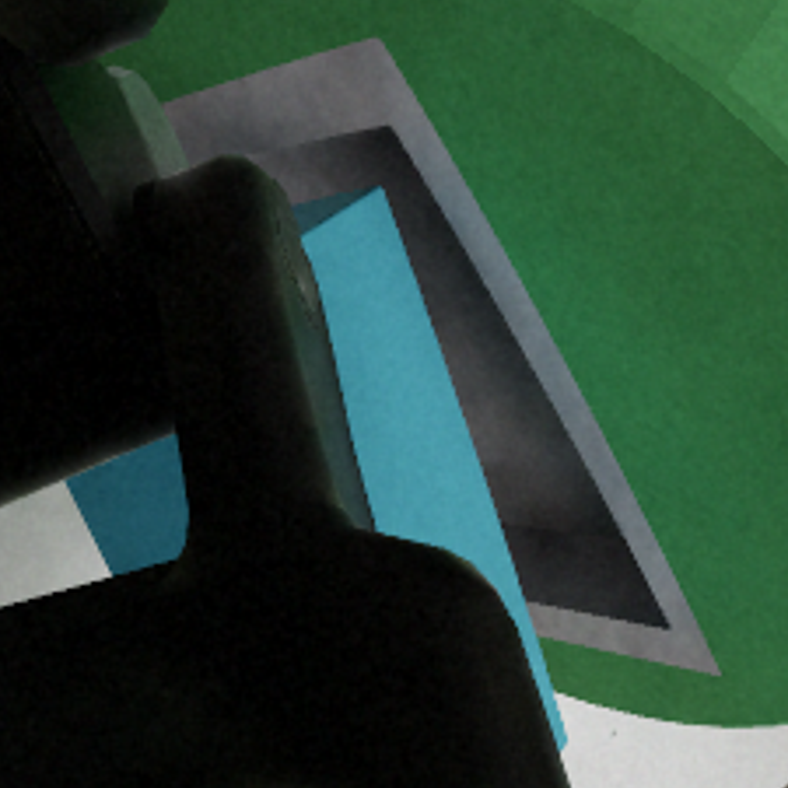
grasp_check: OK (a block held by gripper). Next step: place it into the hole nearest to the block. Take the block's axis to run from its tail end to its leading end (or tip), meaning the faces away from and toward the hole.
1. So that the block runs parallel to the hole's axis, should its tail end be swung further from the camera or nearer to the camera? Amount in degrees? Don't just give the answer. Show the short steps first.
If it were straight, the block would be seen about 66° from end-on
It's seen about 48° from end-on
Its tail end leans 66 - 48 = 18° nearer to the camera, so its leading end points further from the camera
Final answer: Further, 18 degrees
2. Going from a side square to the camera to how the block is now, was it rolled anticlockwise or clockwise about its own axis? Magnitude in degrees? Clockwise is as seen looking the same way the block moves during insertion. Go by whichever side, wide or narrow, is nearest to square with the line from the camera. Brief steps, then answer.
Across its leading end, its midline runs from (250, 214) to (451, 727)
Square to the camera, that would run from (152, 288) to (571, 707)
So it's rolled about 33° clockwise
Final answer: Clockwise, 33 degrees
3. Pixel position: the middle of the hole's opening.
(424, 409)
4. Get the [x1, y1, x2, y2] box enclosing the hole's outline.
[151, 124, 672, 630]
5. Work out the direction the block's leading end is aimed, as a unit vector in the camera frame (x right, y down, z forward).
[0.55, -0.53, 0.64]
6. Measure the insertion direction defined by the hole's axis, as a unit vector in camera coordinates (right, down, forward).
[0.56, -0.73, 0.38]
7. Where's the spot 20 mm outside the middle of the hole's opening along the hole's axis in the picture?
(323, 545)
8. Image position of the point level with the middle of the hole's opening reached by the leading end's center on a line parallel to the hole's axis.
(426, 410)
